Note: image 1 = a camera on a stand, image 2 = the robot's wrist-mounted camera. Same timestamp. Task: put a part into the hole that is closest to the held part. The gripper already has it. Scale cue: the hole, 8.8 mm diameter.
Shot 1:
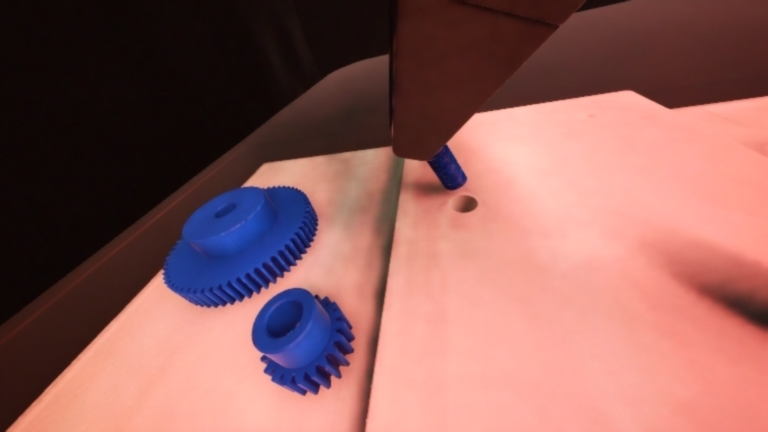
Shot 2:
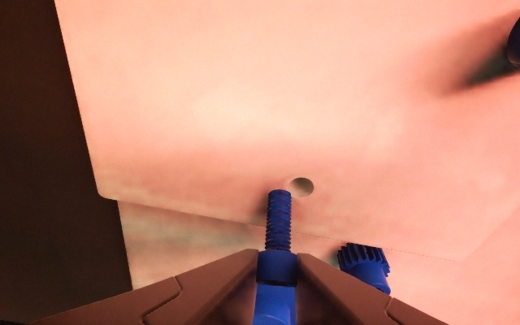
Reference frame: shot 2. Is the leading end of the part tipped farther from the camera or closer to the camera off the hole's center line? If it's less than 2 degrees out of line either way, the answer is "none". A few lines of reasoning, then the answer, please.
If it were straight, the part would be seen about 39° from end-on
It's seen about 64° from end-on
Its tail end leans 64 - 39 = 25° farther from the camera, so its leading end points closer to the camera
Answer: closer

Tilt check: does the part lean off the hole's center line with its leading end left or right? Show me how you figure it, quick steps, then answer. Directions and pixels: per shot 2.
Leading end at (279, 194)
20 mm back along its center line: (277, 255)
If it were straight, that would be at (280, 241)
The difference has a component of 4.8 px left
At about 3.48 px/mm, that's 4.8 / 3.48 = 1.4 mm
Its tail end leans asin(1.4 / 20) = 4° that way, so its leading end points right
Answer: right
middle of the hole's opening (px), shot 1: (463, 203)
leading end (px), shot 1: (455, 182)
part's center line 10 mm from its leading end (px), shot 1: (442, 162)
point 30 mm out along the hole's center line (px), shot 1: (464, 112)
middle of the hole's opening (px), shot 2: (300, 188)
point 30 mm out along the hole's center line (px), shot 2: (309, 262)
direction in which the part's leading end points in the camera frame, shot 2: [0.08, -0.83, 0.55]
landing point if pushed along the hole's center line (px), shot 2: (279, 188)
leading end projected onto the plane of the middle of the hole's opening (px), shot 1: (455, 190)

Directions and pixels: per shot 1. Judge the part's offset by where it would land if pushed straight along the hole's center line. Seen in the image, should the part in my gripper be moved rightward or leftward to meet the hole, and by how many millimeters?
Rightward, 2.4 mm

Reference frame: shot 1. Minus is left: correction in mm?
2.4 mm

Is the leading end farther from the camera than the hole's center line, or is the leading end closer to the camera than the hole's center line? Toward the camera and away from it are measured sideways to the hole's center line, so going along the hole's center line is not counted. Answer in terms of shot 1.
farther

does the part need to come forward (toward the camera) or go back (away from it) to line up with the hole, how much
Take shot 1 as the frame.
forward, 7.0 mm
